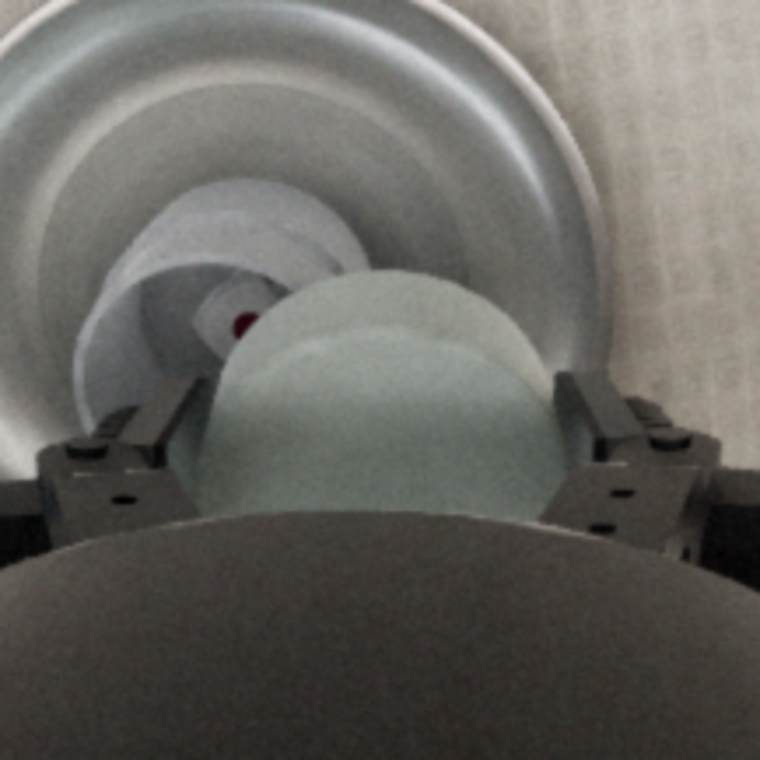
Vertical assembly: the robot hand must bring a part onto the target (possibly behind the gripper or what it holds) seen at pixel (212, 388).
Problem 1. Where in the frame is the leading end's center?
x=383, y=424

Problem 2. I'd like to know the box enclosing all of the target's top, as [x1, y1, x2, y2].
[73, 254, 354, 513]

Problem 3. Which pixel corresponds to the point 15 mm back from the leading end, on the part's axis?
x=382, y=472

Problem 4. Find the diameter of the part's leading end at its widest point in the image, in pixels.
337

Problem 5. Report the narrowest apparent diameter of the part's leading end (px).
290

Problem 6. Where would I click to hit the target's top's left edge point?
x=73, y=354

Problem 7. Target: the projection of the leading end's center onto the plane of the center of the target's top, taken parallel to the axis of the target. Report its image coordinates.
x=383, y=415

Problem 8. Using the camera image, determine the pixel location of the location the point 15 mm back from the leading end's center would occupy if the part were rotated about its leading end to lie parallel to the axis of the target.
x=382, y=462

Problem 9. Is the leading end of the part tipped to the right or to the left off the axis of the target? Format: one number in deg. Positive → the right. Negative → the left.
-1.8

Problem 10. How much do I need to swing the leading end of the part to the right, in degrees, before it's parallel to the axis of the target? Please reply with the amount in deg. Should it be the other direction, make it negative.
1.8

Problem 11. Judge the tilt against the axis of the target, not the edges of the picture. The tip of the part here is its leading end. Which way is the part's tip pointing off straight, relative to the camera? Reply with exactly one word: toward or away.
toward

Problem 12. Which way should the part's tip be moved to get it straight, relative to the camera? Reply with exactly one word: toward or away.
away
